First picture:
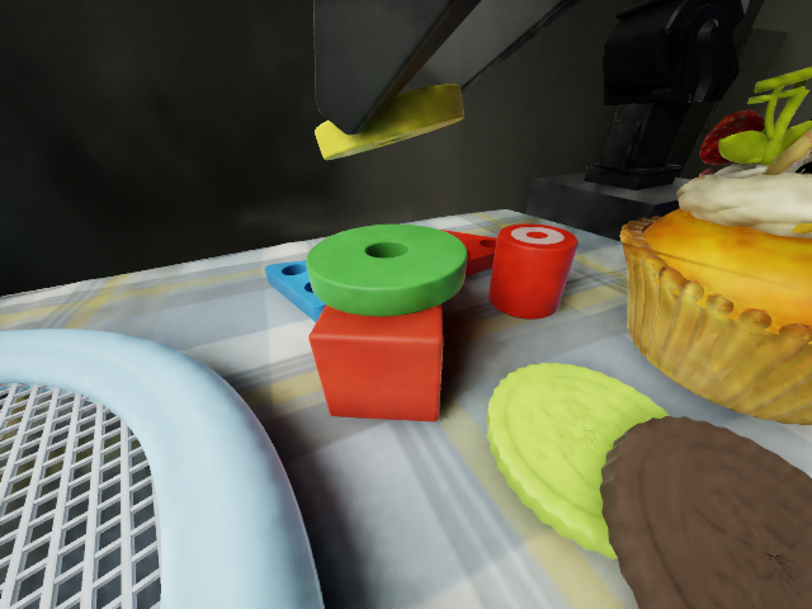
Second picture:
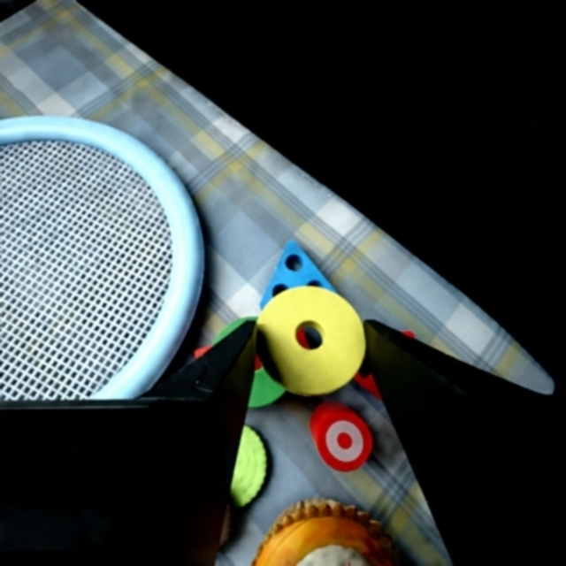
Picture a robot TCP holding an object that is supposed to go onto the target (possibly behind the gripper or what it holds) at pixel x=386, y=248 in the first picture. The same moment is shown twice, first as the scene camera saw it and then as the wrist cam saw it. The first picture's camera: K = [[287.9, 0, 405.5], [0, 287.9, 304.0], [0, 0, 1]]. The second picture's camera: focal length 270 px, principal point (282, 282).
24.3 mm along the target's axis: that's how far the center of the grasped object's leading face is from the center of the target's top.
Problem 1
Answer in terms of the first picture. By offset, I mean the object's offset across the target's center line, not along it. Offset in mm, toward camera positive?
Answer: -26.5 mm

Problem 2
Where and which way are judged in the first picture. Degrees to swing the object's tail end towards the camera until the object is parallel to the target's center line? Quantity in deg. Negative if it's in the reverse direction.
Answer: 6.2

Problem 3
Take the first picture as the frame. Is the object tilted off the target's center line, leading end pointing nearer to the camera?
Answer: yes

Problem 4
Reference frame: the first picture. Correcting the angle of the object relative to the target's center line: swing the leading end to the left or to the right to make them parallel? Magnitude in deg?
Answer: left, 12.7 degrees

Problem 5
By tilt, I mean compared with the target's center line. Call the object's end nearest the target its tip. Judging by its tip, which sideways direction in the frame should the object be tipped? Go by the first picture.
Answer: Left
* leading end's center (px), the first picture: (393, 140)
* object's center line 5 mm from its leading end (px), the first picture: (388, 122)
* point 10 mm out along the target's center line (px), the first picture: (384, 212)
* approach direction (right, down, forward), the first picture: [0.03, 0.83, 0.55]
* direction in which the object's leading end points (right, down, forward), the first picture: [0.25, 0.85, 0.45]
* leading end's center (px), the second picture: (308, 340)
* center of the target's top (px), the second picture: (252, 360)
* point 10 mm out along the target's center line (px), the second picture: (250, 360)
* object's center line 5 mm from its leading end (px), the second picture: (309, 336)
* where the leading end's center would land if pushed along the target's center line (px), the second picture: (303, 342)
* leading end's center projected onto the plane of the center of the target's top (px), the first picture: (396, 219)

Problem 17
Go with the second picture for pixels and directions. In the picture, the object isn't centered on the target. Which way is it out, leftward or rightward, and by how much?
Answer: Rightward, 25.4 mm

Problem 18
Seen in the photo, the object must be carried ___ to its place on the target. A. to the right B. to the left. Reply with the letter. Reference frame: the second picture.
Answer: B
